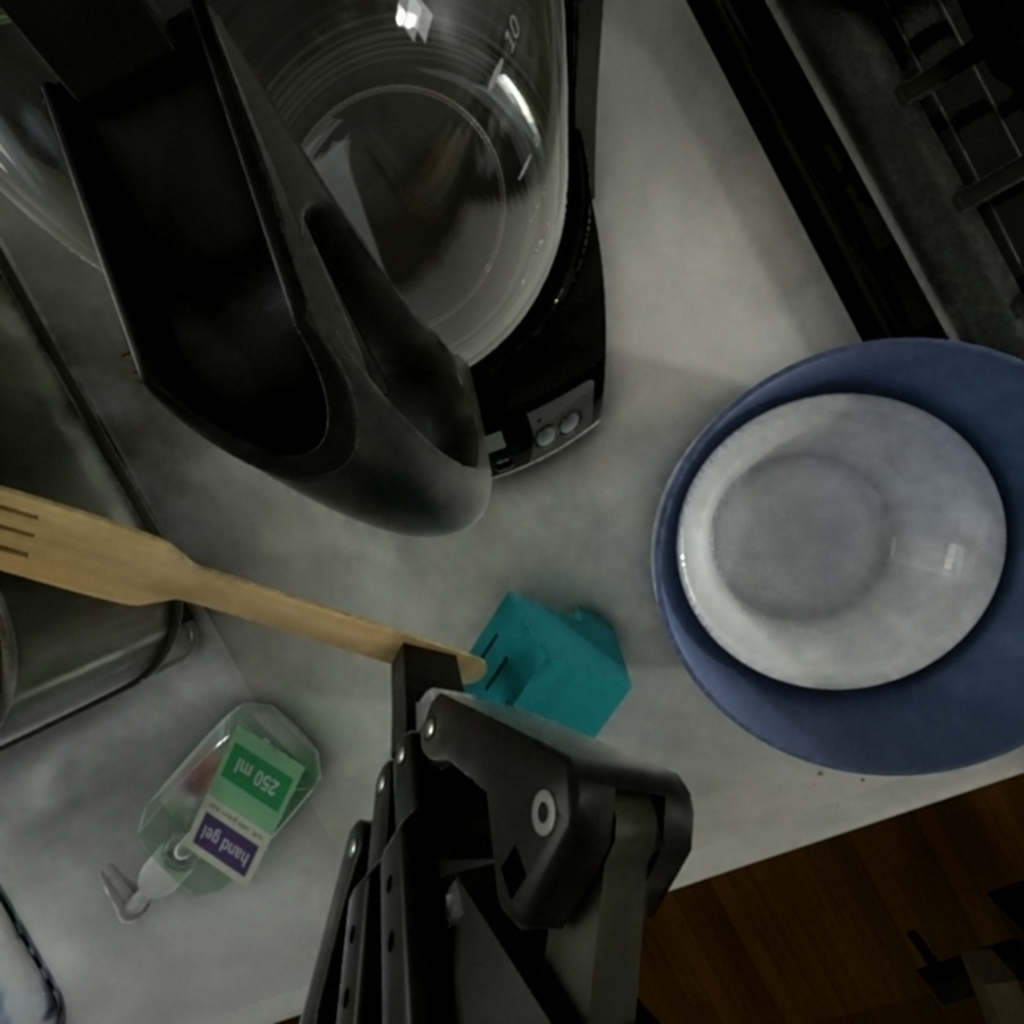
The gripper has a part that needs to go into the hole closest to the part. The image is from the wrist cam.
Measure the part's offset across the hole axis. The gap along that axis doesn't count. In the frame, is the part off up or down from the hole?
down
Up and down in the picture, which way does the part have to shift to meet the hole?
Up
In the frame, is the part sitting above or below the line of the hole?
Below
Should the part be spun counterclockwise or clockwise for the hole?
Counterclockwise
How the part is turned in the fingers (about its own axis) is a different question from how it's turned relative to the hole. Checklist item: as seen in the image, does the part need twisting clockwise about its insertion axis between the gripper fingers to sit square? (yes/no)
No
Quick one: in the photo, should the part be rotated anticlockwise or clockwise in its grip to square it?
It should be rotated anticlockwise in its grip.
